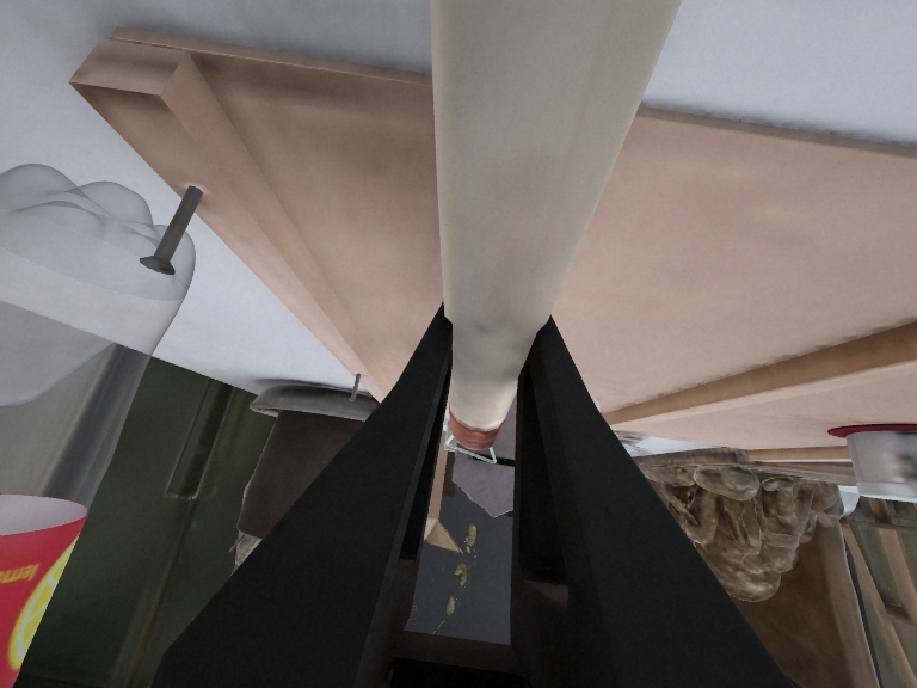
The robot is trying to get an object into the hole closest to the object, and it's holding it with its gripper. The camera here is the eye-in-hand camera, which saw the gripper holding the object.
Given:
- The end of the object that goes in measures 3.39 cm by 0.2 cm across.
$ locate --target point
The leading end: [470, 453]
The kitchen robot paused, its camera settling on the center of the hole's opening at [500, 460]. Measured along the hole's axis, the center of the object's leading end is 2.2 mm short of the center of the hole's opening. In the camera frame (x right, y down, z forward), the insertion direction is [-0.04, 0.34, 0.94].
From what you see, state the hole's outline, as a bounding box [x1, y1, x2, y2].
[472, 452, 528, 469]
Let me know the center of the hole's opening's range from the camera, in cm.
23.1 cm
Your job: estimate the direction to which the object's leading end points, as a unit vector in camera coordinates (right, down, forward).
[-0.01, 0.49, 0.87]
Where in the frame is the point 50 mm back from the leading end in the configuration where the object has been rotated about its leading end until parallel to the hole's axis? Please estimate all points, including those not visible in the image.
[477, 450]
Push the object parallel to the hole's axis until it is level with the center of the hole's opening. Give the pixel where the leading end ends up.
[469, 453]
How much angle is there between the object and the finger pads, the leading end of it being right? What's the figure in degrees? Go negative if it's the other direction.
1
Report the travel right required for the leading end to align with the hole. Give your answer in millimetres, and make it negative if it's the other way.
19.7
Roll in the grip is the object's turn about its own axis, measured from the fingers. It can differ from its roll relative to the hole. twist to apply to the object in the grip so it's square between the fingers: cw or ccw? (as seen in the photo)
ccw
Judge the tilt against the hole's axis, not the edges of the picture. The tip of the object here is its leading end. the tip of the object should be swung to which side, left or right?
left
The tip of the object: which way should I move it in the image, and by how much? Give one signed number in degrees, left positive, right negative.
2°
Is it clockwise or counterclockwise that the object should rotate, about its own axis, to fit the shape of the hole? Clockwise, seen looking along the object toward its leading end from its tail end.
Counterclockwise
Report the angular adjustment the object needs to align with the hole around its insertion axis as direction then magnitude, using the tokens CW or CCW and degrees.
CCW 11
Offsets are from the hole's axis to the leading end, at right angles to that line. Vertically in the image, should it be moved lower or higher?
Lower
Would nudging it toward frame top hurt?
Yes
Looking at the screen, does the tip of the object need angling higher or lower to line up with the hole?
Higher
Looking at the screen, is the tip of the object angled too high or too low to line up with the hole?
Too low
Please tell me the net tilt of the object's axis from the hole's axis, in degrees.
10°
